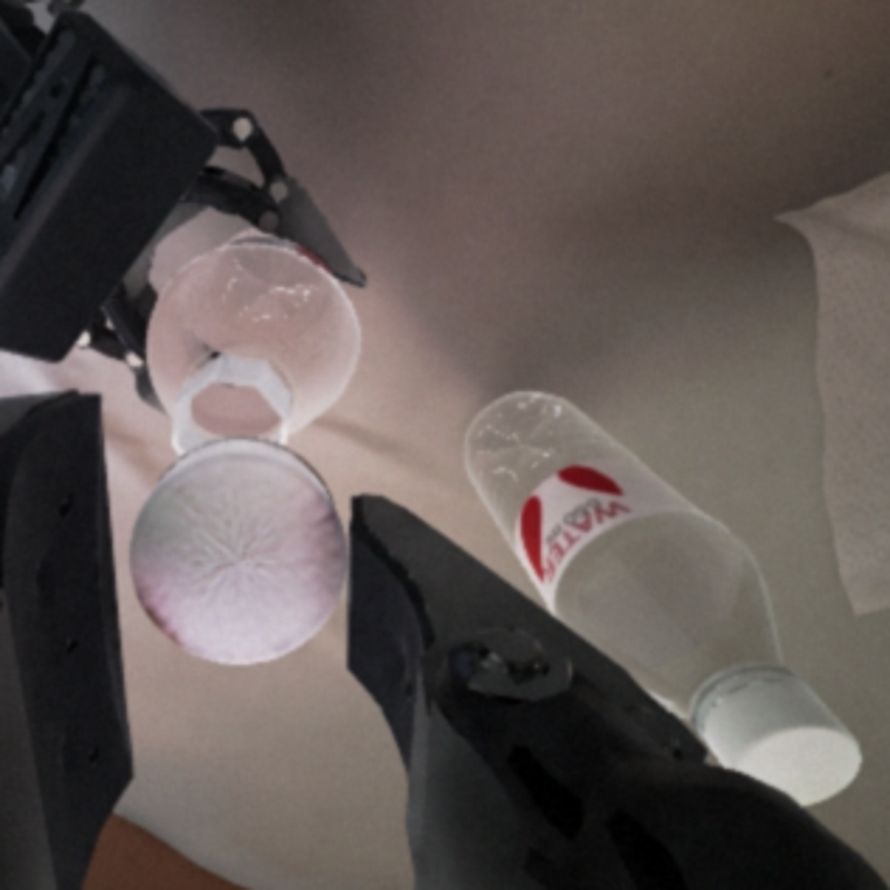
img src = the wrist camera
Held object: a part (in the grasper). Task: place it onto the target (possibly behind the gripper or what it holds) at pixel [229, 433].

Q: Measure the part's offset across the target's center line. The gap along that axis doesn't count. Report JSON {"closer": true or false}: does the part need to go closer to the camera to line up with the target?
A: {"closer": true}

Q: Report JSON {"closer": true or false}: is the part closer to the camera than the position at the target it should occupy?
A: {"closer": false}

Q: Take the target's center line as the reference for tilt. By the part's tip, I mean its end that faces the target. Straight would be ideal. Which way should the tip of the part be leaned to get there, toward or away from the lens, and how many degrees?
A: Toward the lens, 17.4°

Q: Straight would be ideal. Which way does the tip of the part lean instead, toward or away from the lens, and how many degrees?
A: Away from the lens, 17.4°

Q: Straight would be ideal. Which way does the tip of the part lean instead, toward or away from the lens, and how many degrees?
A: Away from the lens, 17.4°

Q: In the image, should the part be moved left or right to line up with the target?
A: Left

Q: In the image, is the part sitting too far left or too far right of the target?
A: Right
